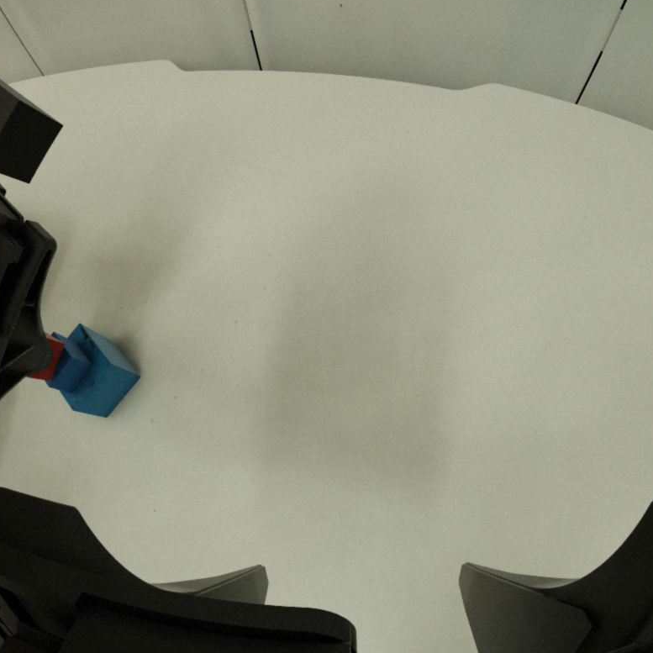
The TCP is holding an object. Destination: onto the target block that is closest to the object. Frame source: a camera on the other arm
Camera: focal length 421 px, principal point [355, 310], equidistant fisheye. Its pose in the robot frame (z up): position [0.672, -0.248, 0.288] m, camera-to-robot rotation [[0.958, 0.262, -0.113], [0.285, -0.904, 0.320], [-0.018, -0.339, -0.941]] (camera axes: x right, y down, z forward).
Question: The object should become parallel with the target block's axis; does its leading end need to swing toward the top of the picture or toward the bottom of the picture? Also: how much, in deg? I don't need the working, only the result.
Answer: 5° down
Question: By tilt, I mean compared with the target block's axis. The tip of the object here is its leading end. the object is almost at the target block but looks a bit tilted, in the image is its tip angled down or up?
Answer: its tip is angled up.
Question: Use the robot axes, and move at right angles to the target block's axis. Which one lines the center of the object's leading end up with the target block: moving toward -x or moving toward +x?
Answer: +x
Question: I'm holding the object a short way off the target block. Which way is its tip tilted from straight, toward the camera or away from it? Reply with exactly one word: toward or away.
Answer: away
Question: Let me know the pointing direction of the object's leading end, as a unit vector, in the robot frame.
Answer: [-0.16, 0.07, -0.98]
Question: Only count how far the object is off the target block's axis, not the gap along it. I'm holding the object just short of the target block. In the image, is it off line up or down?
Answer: up
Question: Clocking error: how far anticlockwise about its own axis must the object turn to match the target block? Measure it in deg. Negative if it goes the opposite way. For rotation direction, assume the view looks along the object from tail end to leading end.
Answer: -18
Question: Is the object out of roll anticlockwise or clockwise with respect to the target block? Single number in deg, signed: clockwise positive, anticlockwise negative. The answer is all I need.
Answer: -18
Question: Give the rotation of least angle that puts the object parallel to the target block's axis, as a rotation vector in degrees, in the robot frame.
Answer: [-4, -9, 0]
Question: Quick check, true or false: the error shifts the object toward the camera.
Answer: False
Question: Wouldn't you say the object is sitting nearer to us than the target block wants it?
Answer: No
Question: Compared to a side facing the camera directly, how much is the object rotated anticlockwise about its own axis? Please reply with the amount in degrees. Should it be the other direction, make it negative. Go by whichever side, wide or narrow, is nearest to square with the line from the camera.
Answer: -14
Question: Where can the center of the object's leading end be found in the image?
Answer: [44, 354]
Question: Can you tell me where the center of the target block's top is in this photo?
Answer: [50, 358]
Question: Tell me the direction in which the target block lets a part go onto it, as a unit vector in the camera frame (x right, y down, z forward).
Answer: [0.02, 0.34, 0.94]
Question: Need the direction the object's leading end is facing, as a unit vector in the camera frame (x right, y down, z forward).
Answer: [-0.11, 0.23, 0.97]
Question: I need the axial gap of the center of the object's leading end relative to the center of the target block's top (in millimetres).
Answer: 5
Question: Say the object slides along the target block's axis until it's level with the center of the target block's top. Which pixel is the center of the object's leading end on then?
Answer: [48, 355]
